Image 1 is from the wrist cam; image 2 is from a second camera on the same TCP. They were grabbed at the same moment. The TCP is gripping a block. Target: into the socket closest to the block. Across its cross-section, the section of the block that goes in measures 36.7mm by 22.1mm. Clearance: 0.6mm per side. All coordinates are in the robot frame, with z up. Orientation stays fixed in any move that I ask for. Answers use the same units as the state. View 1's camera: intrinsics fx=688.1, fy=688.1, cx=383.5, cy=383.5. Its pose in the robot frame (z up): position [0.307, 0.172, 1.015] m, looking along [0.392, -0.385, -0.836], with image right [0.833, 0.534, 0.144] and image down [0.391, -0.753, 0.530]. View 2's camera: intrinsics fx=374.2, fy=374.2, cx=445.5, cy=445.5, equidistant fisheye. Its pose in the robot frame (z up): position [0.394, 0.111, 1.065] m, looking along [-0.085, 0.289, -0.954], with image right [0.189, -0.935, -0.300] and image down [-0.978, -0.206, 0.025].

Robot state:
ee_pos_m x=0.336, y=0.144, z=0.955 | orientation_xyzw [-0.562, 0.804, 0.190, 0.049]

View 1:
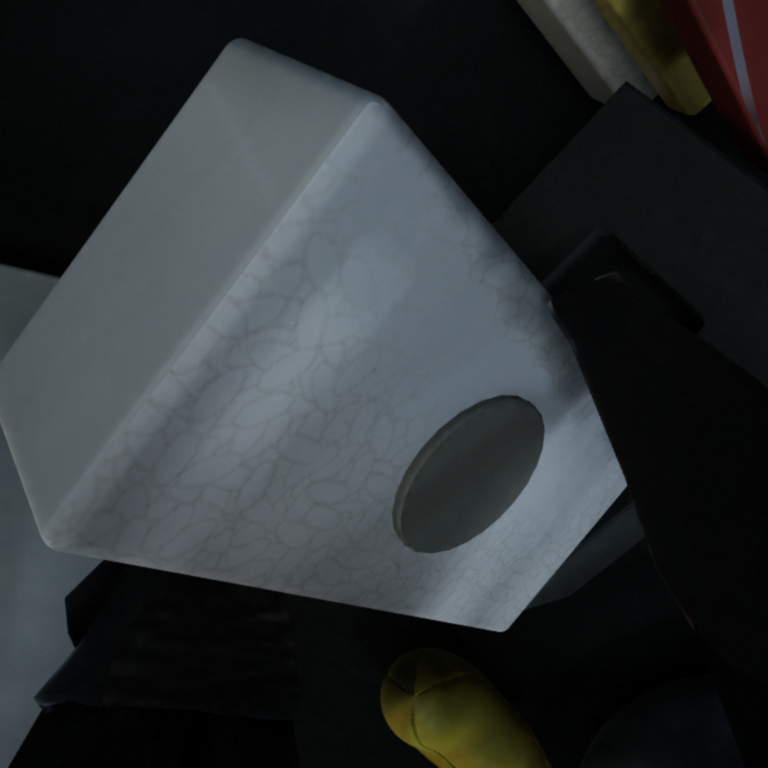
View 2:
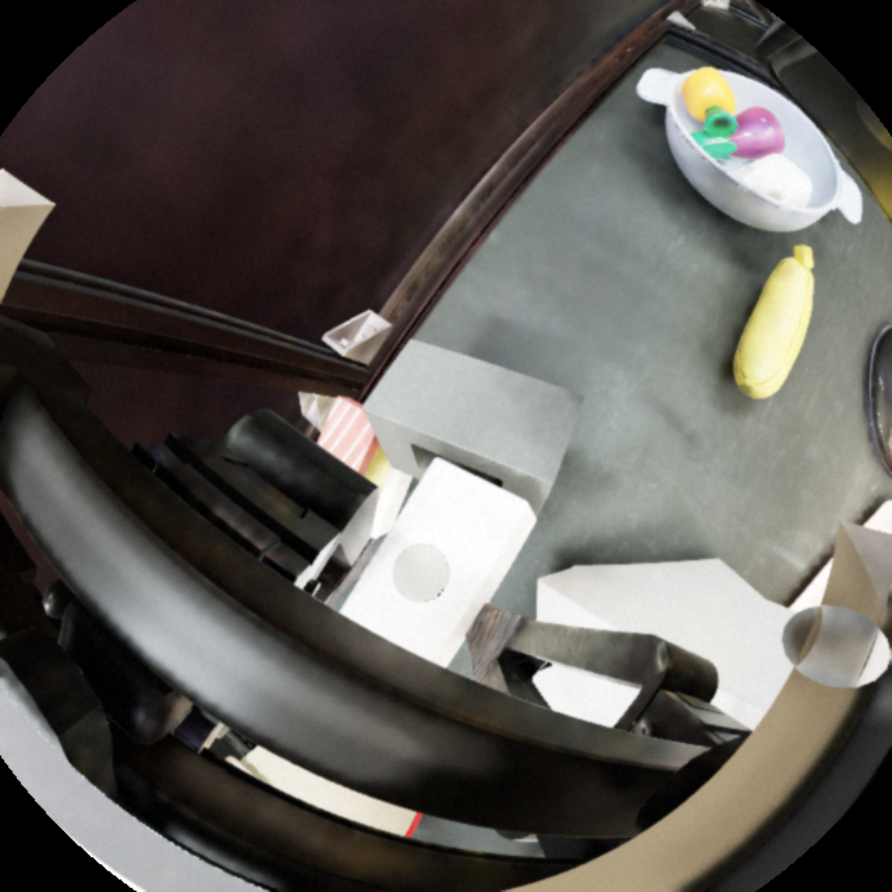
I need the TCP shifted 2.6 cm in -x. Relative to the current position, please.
x=-0.026, y=0.000, z=0.000
